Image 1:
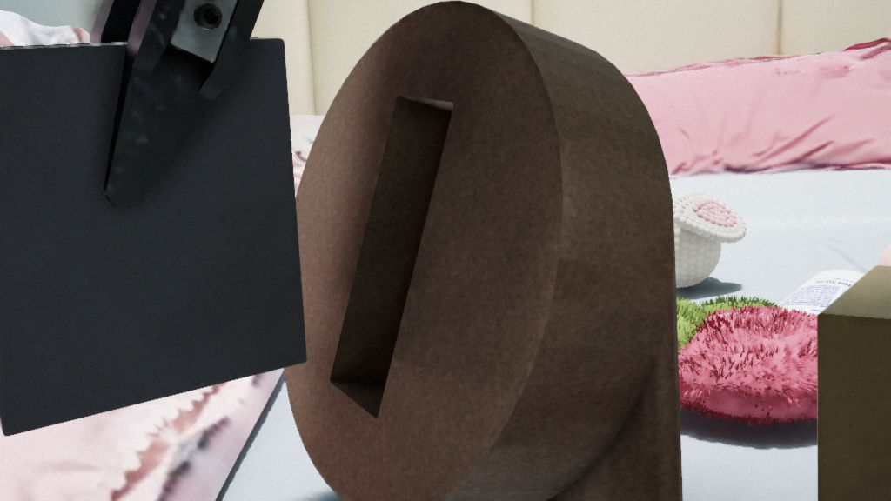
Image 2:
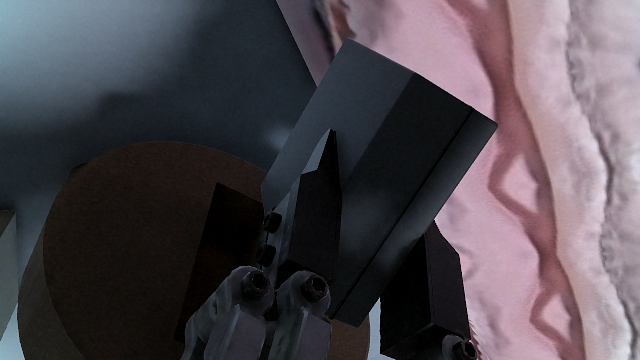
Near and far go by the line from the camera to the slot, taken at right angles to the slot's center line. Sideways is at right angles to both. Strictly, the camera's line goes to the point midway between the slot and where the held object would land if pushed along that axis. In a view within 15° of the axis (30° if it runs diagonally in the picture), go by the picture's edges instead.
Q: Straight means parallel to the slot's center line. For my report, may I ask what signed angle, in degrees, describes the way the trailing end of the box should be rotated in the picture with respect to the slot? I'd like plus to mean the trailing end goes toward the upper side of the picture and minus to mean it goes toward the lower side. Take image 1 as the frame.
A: +18°
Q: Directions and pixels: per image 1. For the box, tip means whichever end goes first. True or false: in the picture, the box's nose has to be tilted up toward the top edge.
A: False
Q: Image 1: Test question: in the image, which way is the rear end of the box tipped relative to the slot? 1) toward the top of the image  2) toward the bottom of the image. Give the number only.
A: 2
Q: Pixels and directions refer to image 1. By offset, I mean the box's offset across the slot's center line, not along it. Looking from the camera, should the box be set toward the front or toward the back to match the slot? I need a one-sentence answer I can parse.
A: It should be set toward the front.
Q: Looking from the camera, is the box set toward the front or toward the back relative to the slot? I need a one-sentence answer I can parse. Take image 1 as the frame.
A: It is set toward the back.
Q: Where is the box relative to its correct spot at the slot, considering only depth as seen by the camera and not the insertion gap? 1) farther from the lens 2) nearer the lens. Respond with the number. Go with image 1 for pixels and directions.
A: 1
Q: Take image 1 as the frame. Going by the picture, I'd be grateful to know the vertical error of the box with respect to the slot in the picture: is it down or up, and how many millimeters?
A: Up, 7.9 mm
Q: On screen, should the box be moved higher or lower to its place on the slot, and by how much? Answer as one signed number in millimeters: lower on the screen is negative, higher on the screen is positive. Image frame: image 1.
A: -7.9 mm
